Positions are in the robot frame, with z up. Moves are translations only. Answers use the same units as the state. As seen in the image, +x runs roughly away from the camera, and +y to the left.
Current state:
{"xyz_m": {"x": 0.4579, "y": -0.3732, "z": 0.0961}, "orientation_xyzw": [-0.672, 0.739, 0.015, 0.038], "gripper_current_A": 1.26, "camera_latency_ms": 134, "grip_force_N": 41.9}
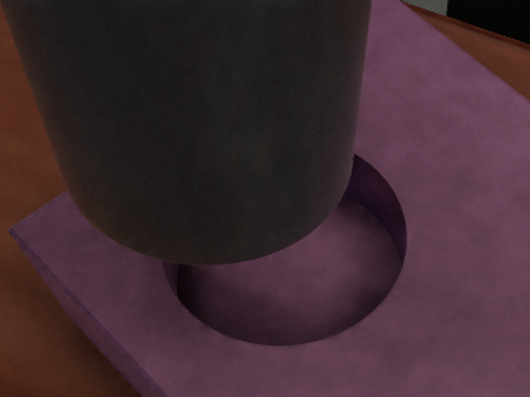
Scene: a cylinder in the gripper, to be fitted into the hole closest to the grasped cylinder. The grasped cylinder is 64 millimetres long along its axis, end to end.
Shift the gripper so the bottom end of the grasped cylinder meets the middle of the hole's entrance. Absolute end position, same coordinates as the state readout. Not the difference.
{"x": 0.4576, "y": -0.3823, "z": 0.0715}

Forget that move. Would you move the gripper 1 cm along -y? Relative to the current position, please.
{"x": 0.0000, "y": -0.0100, "z": 0.0000}
